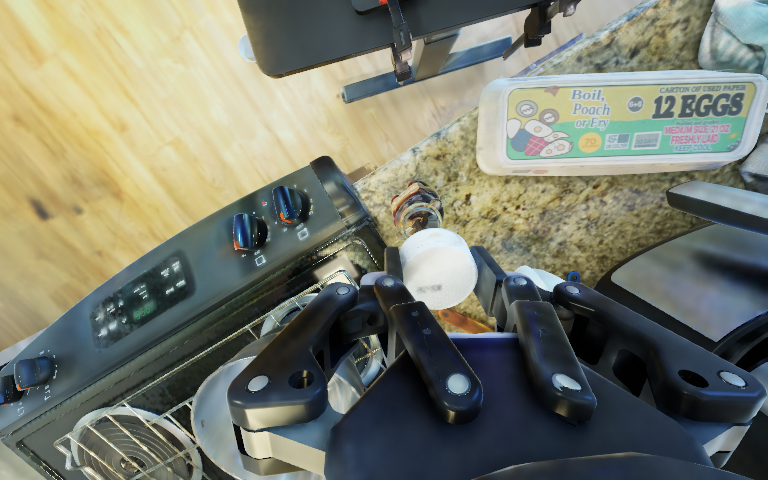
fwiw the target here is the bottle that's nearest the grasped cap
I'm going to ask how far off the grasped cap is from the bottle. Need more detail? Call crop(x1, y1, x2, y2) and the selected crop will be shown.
crop(310, 130, 500, 320)
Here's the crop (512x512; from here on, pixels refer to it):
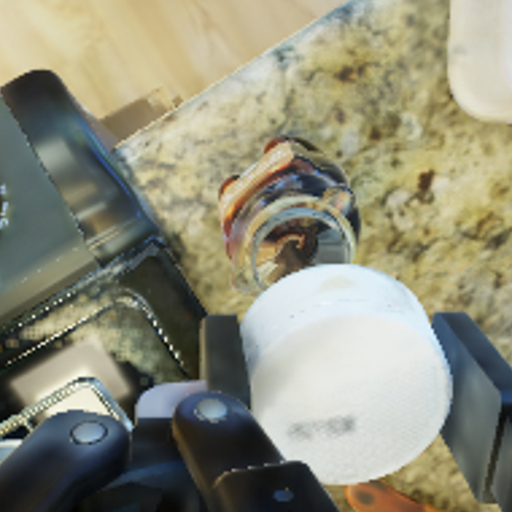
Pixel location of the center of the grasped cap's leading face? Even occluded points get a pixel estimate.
(331, 351)
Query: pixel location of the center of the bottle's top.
(302, 263)
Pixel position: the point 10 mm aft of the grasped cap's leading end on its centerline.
(339, 378)
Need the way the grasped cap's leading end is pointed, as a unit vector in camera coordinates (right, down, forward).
[-0.02, -0.46, 0.89]
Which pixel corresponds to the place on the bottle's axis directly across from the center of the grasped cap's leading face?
(348, 392)
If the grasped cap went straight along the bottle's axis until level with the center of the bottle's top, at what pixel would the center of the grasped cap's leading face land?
(291, 237)
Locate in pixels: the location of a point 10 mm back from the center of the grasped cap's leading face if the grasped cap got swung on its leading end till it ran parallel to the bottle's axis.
(337, 369)
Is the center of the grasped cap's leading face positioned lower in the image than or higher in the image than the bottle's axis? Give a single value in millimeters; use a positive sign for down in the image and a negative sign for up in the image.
-9
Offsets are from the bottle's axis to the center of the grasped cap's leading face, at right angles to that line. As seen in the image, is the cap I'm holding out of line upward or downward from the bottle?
upward
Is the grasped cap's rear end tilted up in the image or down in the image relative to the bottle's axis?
down
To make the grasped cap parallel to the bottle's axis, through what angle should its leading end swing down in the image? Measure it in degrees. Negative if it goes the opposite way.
10.8
